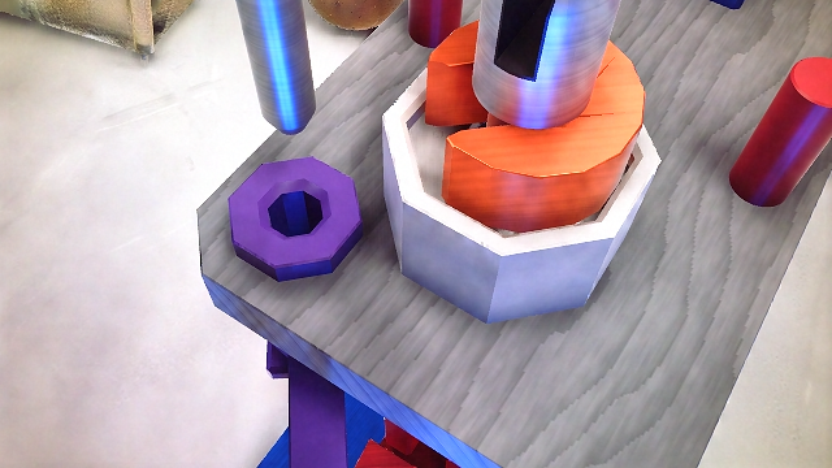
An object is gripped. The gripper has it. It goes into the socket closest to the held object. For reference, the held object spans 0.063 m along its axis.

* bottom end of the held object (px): (291, 124)
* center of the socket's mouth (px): (294, 208)
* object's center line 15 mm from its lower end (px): (276, 38)
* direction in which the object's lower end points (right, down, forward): [-0.02, 0.52, 0.85]
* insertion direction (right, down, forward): [-0.02, 0.54, 0.84]
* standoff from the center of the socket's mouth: 13 mm
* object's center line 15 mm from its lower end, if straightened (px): (276, 36)
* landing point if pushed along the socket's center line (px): (301, 181)
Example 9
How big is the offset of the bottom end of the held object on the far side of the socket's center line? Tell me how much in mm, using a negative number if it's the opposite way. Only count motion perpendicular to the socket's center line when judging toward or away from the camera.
4
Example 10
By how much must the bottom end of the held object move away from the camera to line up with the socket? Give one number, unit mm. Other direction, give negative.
-4
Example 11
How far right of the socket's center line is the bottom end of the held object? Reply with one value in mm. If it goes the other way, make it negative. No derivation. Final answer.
2
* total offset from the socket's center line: 5 mm
